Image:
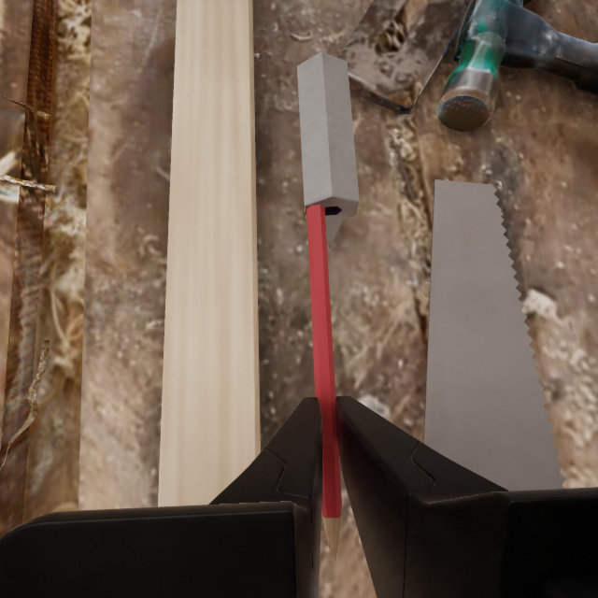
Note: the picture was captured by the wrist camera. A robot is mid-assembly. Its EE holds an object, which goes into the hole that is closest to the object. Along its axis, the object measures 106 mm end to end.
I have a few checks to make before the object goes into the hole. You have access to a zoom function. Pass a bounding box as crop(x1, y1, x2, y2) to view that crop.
crop(240, 150, 390, 300)
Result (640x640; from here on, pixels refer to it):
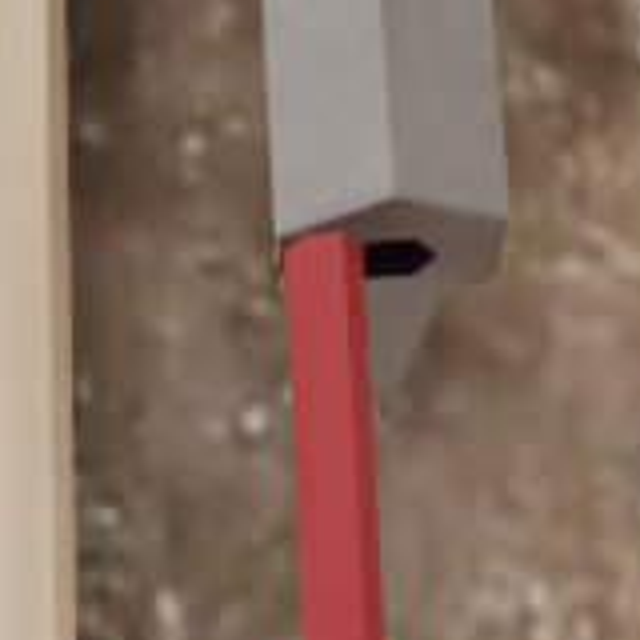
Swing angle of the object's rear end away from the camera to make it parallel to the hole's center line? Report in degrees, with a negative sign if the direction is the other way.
1
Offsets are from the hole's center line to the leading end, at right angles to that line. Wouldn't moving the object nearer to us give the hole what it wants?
No
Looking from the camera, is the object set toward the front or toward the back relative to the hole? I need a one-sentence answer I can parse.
It is set toward the front.
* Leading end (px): [323, 250]
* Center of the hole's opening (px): [391, 259]
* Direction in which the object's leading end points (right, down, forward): [-0.04, -0.97, 0.23]
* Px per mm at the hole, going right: 12.2
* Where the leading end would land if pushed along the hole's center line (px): [321, 220]
